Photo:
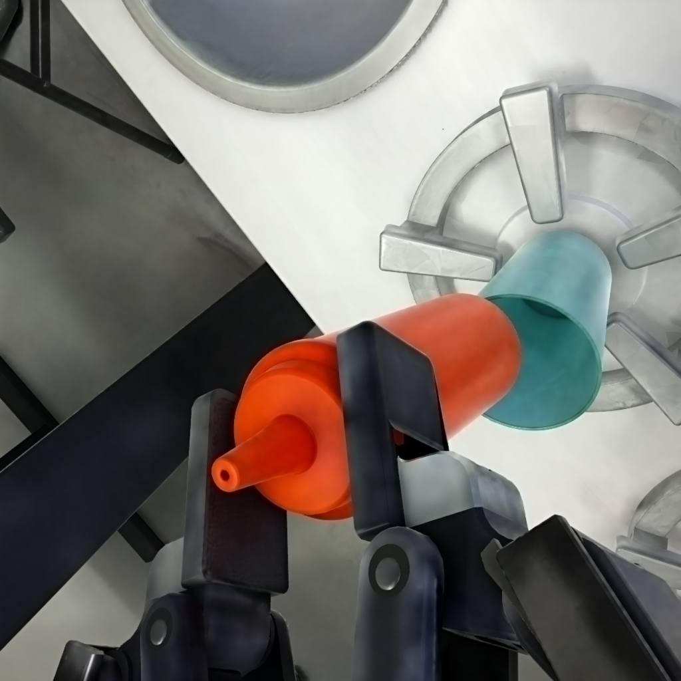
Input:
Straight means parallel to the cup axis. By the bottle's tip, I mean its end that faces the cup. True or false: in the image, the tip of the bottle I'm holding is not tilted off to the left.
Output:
True
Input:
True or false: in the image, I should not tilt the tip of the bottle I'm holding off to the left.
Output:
False
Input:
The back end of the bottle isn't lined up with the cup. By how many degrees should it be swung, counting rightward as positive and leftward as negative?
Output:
+10°
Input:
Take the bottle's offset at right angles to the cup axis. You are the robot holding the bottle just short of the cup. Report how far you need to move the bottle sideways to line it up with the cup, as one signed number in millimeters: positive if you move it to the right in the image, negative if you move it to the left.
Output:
+16.3 mm
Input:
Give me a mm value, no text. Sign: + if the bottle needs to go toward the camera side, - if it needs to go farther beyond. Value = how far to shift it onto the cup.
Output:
-4.0
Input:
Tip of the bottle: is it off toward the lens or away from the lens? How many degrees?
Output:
Away from the lens, 17°
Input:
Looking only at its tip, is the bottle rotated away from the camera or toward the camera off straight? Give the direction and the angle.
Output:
Away from the camera, 17°
